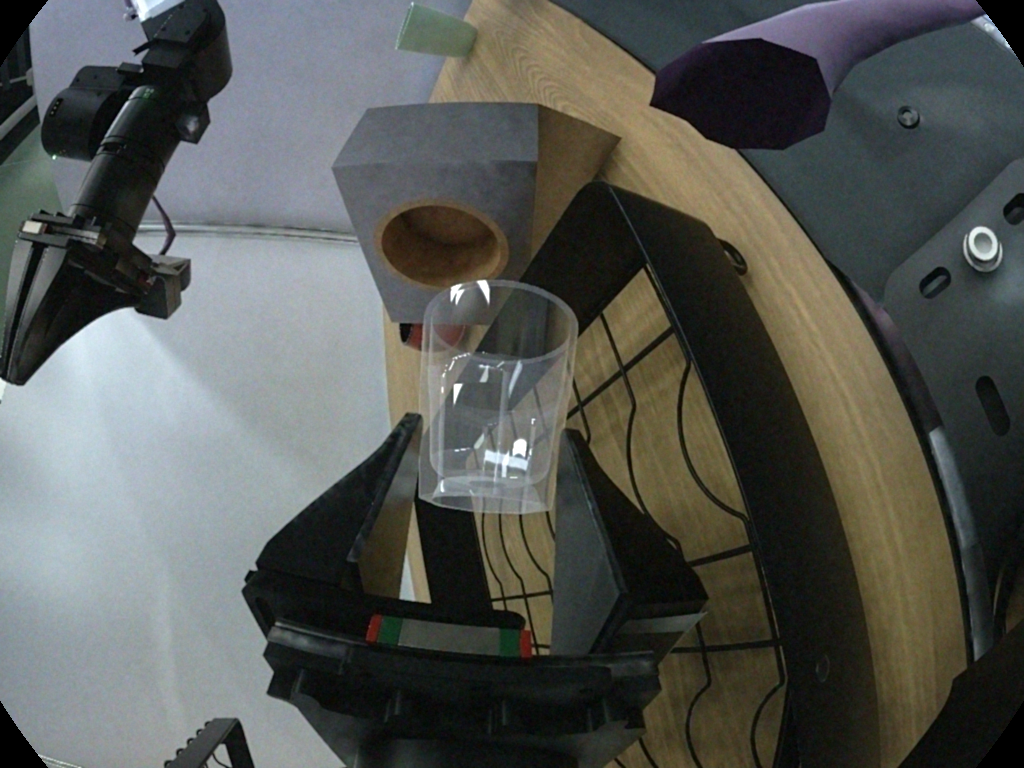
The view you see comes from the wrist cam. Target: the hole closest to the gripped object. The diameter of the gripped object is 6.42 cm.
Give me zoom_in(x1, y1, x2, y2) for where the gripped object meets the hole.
zoom_in(260, 90, 850, 680)
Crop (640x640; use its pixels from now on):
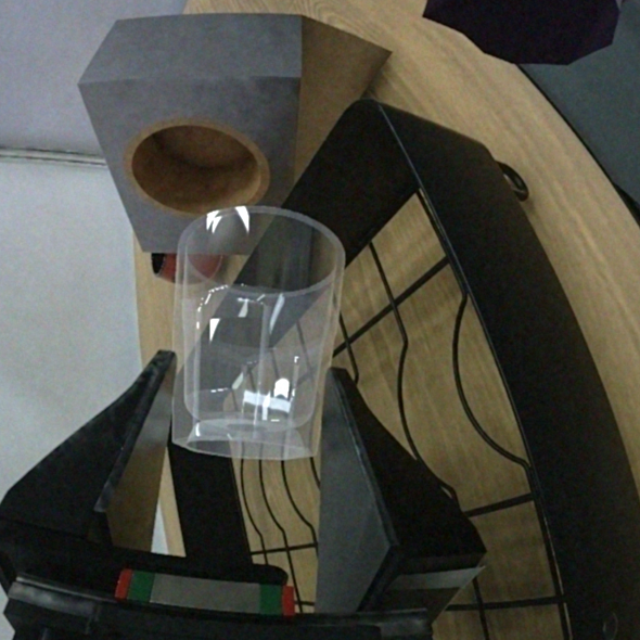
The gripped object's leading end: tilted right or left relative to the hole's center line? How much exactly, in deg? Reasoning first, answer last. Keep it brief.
Leading end at [261, 258]
50 mm back along its center line: [250, 384]
If it were straight, that would be at [251, 383]
The difference has a component of 1.4 px left
At about 2.94 px/mm, that's 1.4 / 2.94 = 0.5 mm
Its rear end leans asin(0.5 / 50) = 1° that way, so its leading end points right
So: right, 1 deg
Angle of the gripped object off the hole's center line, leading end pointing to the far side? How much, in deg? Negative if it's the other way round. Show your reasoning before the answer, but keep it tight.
Leading end at [261, 258]
50 mm back along its center line: [250, 384]
If it were straight, that would be at [251, 383]
The difference has a component of 0.5 px to the far side
At about 0.9 px/mm, that's 0.5 / 0.9 = 0.6 mm
Its rear end leans asin(0.6 / 50) = 1° that way, so its leading end points to the near side
So: -1
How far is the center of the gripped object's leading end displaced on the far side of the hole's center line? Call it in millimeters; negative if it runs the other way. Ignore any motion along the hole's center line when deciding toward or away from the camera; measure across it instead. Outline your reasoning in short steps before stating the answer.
Leading end at [261, 258], hole at [195, 174]
Gap along the axis ≈ 59.8 mm
Pushed straight in, it lands at [269, 150]
Its miss has a component of 33.7 px to the near side
Scale that way ≈ 1.44 px/mm
Offset = 33.7 / 1.44 = 23.4 mm
So: -23.4
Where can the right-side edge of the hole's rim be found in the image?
[259, 183]
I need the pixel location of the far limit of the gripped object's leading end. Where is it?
[250, 295]
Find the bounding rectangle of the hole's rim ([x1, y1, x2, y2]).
[131, 125, 260, 214]
